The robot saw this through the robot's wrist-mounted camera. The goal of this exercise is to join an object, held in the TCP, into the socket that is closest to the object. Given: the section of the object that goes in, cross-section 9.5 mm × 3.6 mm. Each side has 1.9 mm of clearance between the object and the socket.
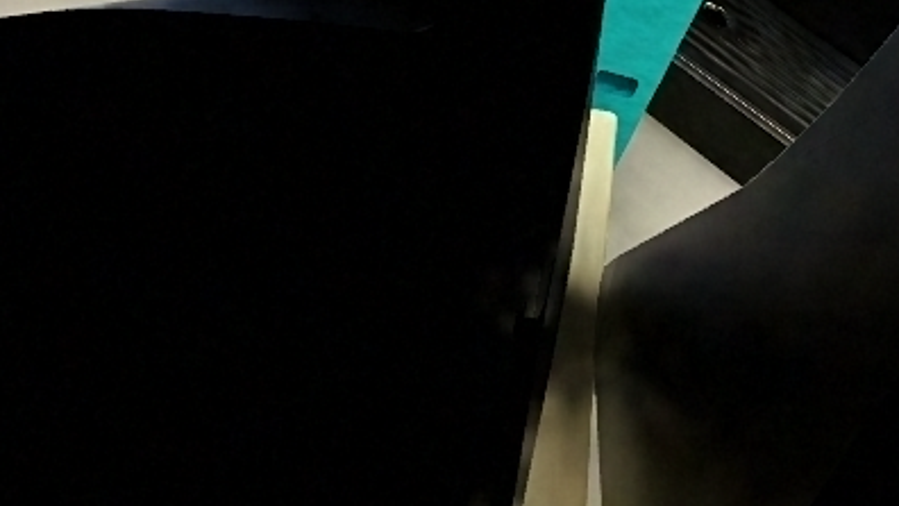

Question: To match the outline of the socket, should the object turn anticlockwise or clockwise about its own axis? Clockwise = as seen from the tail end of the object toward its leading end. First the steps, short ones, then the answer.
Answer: Across its leading end, its midline runs from (586, 110) to (616, 115)
Matched to the socket, that would run from (586, 108) to (615, 117)
So it's rolled about 10° anticlockwise
Answer: Clockwise

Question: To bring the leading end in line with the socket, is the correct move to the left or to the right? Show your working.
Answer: Leading end at (601, 113), socket at (615, 84)
Gap along the axis ≈ 12.9 mm
Pushed straight in, it lands at (600, 84)
Its miss has a component of 15.6 px to the left
Scale that way ≈ 3.29 px/mm
Offset = 15.6 / 3.29 = 4.7 mm
Answer: Right

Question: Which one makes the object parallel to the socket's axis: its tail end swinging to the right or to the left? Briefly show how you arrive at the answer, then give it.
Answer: Leading end at (601, 113)
50 mm back along its center line: (583, 264)
If it were straight, that would be at (608, 261)
The difference has a component of 24.8 px to the left
At about 4.45 px/mm, that's 24.8 / 4.45 = 5.6 mm
Its tail end leans asin(5.6 / 50) = 6° that way, so its leading end points to the right
Answer: Right

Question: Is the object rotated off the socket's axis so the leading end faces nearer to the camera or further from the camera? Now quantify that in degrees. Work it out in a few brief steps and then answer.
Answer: If it were straight, the object would be seen about 41° from end-on
It's seen about 43° from end-on
Its tail end leans 43 - 41 = 2° further from the camera, so its leading end points nearer to the camera
Answer: 2 deg nearer
